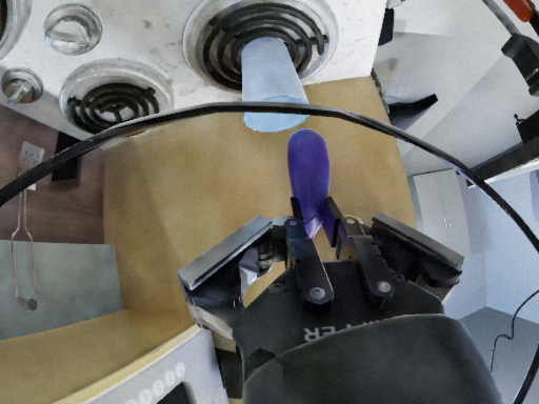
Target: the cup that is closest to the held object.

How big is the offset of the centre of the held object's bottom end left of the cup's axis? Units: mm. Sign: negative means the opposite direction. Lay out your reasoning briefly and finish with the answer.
Leading end at (304, 129), cup at (277, 116)
Gap along the axis ≈ 5.2 mm
Pushed straight in, it lands at (303, 123)
Its miss has a component of 23.7 px right
Scale that way ≈ 1.35 px/mm
Offset = 23.7 / 1.35 = 17.6 mm
Answer: -17.6
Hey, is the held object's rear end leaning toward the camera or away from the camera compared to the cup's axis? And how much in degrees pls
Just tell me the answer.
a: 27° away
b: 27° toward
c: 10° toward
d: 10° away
d
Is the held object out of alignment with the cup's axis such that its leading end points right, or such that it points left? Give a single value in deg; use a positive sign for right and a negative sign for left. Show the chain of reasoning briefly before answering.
Leading end at (304, 129)
50 mm back along its center line: (310, 194)
If it were straight, that would be at (317, 192)
The difference has a component of 7.2 px left
At about 1.37 px/mm, that's 7.2 / 1.37 = 5.3 mm
Its rear end leans asin(5.3 / 50) = 6° that way, so its leading end points right
Answer: 6
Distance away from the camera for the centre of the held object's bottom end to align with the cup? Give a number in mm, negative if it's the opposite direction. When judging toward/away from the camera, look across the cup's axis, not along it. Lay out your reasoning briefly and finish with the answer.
Leading end at (304, 129), cup at (277, 116)
Gap along the axis ≈ 5.2 mm
Pushed straight in, it lands at (303, 123)
Its miss has a component of 12.2 px away from the camera
Scale that way ≈ 0.65 px/mm
Offset = 12.2 / 0.65 = 18.8 mm
Answer: -18.8
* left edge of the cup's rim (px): (245, 123)
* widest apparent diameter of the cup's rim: 66 px
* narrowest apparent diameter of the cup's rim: 33 px
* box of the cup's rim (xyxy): [244, 97, 309, 131]
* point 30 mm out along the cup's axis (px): (284, 154)
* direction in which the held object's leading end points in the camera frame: [-0.07, -1.00, -0.02]
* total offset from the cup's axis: 25.7 mm
